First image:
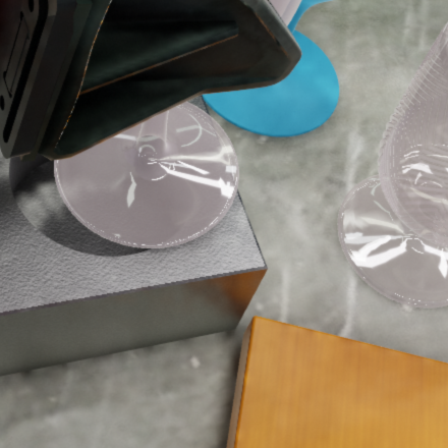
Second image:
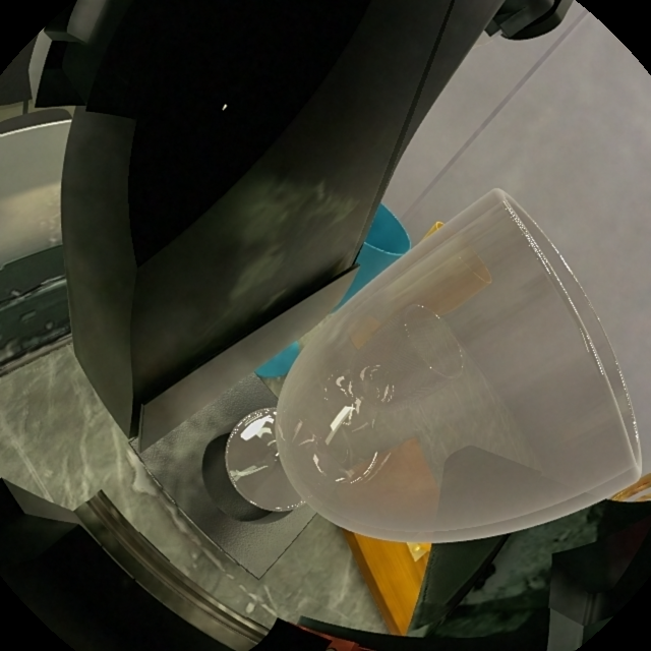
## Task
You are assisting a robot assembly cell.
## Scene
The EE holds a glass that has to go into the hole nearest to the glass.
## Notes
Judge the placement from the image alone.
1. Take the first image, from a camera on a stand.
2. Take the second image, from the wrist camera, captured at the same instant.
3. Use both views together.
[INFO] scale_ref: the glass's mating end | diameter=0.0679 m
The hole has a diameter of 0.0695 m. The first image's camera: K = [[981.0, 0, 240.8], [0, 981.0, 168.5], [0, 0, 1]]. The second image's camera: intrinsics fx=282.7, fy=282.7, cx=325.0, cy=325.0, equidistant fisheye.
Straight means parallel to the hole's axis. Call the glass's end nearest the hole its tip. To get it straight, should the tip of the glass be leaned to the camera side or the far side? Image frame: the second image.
Lean it 4° to the camera side.

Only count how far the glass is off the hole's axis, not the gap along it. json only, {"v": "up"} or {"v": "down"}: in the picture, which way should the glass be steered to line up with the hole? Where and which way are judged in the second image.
{"v": "down"}

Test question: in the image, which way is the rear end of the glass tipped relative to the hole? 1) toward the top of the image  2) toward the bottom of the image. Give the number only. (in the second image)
2

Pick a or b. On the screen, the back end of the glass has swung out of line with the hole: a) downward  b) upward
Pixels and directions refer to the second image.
a

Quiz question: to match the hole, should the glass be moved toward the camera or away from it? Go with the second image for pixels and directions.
Toward it

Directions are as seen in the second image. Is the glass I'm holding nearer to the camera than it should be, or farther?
It's farther than it should be.
